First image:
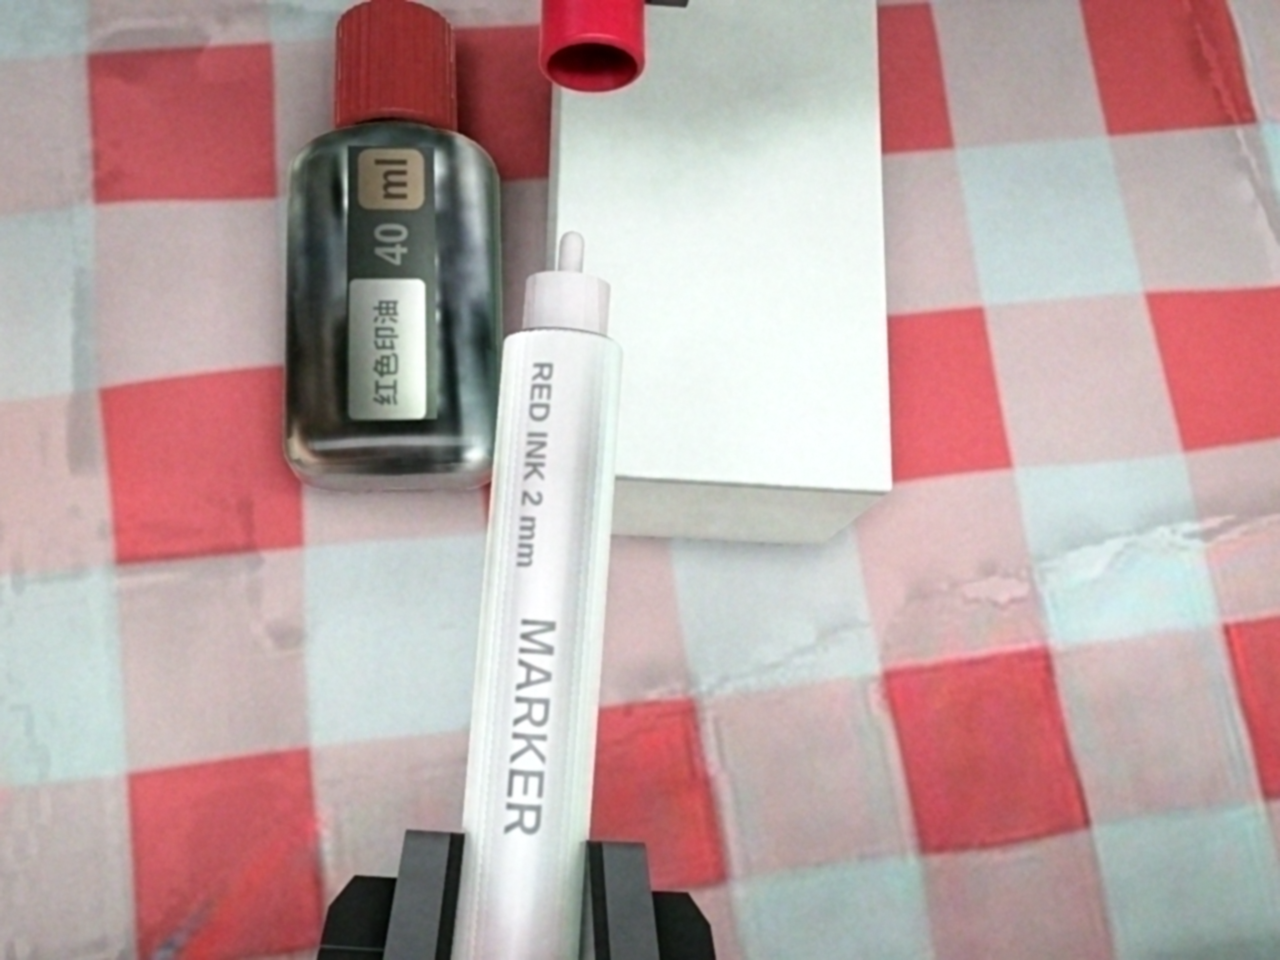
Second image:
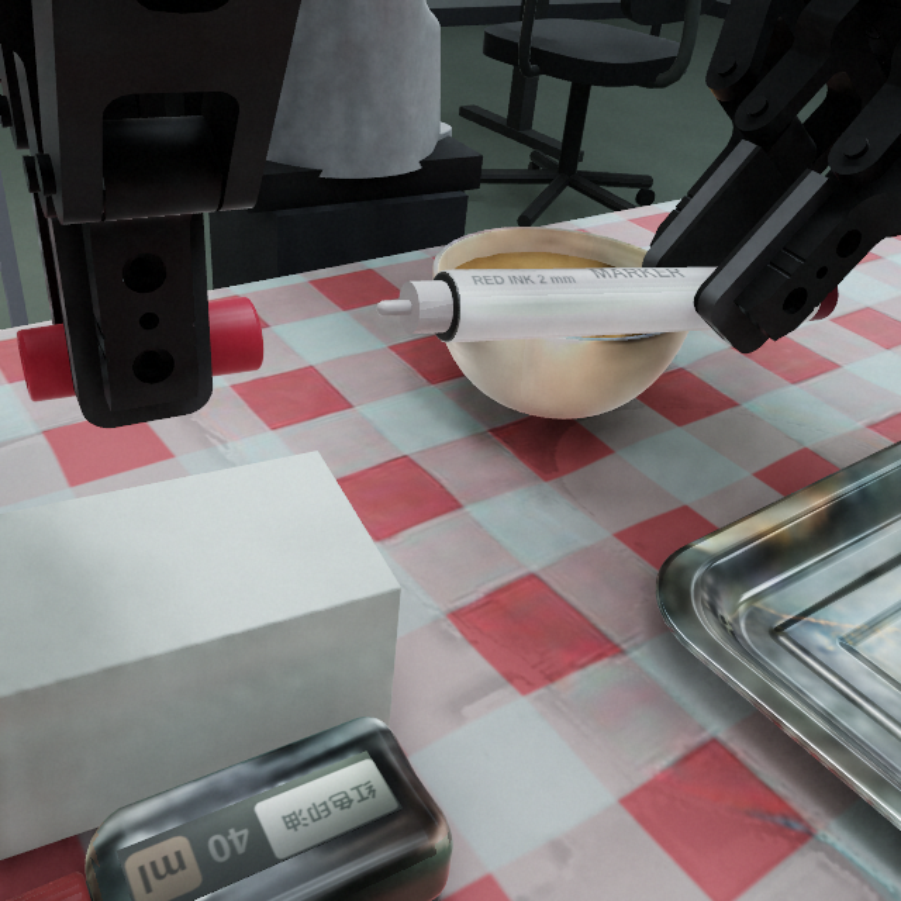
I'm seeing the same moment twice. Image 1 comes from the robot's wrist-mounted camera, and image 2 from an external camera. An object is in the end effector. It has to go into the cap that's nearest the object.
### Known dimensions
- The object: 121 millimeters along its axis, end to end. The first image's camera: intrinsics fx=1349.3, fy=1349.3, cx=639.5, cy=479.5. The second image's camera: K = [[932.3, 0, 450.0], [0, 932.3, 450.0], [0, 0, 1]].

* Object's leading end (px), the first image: (573, 231)
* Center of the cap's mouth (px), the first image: (592, 67)
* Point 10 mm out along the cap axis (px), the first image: (591, 137)
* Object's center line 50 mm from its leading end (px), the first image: (541, 633)
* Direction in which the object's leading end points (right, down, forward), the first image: [0.07, -0.99, 0.16]
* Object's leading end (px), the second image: (377, 308)
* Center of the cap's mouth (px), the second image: (252, 333)
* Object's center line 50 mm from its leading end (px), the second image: (587, 302)
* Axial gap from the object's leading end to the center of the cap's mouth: 24.5 mm
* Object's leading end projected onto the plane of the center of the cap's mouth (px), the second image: (256, 325)
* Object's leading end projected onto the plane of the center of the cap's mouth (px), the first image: (575, 55)
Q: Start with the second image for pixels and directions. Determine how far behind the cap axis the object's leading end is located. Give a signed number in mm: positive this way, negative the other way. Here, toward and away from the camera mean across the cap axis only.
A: -3.4
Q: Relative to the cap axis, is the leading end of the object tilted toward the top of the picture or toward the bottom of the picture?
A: Up
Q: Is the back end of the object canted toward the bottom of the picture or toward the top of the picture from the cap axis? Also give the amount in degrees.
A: Down, 6°
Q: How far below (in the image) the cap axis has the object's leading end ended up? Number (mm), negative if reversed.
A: -1.3
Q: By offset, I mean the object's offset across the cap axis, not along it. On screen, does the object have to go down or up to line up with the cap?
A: Down
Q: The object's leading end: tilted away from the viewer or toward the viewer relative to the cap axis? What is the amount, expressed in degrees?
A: Away, 1°
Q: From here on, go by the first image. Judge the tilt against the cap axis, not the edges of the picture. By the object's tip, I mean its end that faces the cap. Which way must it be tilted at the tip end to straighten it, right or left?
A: left
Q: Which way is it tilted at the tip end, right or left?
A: right
